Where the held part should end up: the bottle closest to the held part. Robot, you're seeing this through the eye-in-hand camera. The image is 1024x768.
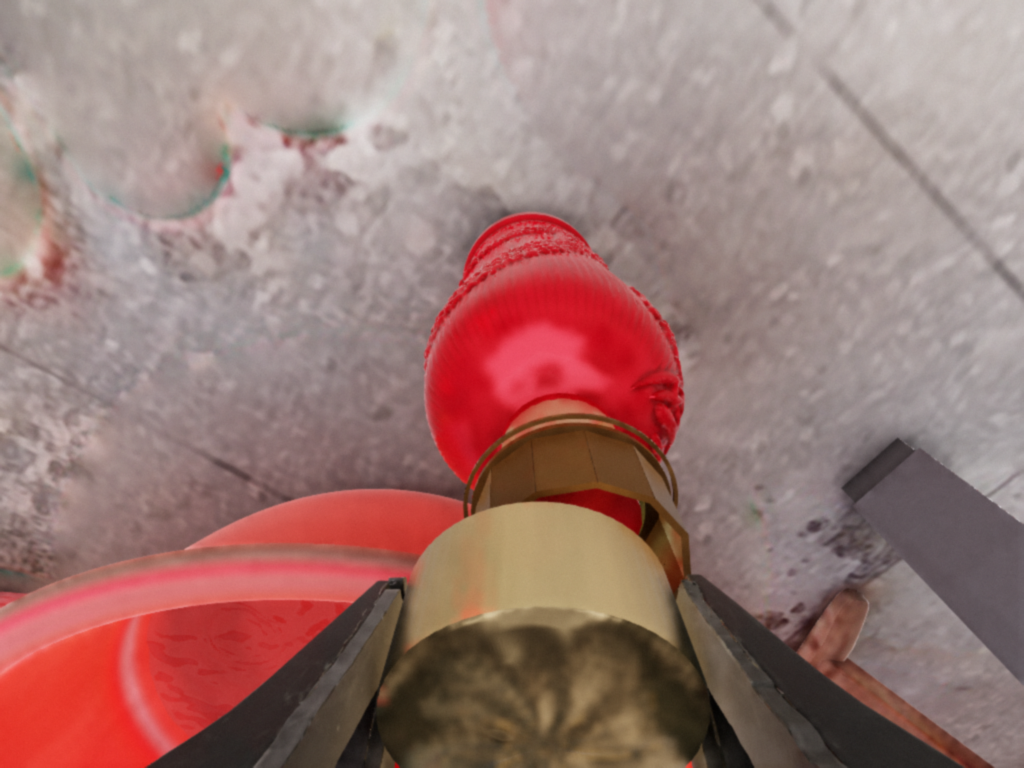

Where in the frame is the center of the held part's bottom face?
(537, 605)

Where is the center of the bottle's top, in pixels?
(582, 573)

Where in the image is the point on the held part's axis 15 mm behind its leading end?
(540, 682)

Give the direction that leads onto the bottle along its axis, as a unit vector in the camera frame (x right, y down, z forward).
[-0.01, -0.42, 0.91]

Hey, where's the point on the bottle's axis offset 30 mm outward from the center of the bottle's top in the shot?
(611, 735)

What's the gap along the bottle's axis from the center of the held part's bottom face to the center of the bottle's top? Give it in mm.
5.3 mm

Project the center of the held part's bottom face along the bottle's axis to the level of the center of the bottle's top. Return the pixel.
(535, 583)

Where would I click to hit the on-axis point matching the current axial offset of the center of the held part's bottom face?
(586, 595)

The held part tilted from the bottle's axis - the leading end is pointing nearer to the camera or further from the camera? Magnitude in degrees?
0°

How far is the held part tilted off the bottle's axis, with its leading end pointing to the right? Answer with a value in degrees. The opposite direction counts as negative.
1

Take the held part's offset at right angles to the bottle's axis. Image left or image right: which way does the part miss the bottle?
Image left

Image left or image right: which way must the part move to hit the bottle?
Image right

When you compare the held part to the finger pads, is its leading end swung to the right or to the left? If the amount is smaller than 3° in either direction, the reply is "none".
none

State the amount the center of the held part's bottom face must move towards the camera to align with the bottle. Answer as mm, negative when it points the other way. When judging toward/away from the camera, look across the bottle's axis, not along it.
1.2

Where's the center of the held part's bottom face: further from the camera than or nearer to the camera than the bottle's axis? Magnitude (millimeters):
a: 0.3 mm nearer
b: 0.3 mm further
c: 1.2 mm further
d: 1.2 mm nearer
c

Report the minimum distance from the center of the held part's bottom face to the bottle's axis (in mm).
9.2
